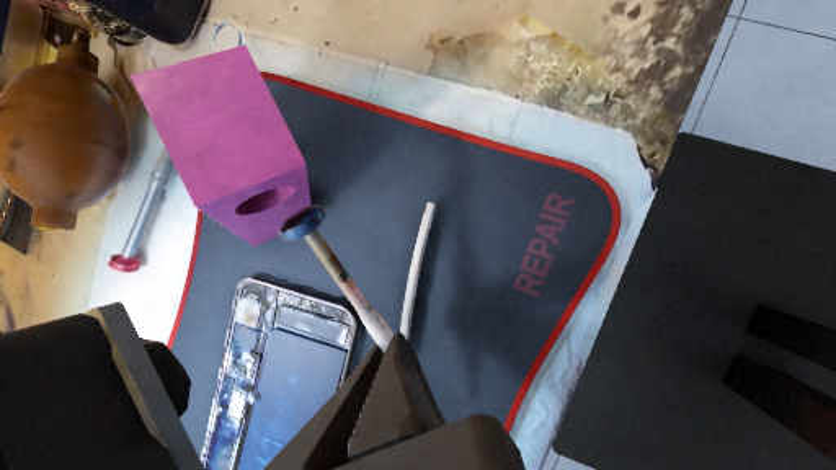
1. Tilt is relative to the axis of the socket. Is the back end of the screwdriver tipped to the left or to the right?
right

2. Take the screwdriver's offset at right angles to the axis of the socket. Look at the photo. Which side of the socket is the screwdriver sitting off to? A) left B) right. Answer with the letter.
B

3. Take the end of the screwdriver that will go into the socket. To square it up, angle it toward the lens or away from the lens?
Away from the lens

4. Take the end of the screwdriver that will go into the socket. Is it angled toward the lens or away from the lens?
Toward the lens

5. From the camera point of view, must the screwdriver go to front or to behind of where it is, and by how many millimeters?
To front, 6.0 mm

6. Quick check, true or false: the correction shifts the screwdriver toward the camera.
True

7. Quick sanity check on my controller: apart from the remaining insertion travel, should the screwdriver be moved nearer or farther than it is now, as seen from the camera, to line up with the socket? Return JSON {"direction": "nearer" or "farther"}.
{"direction": "nearer"}
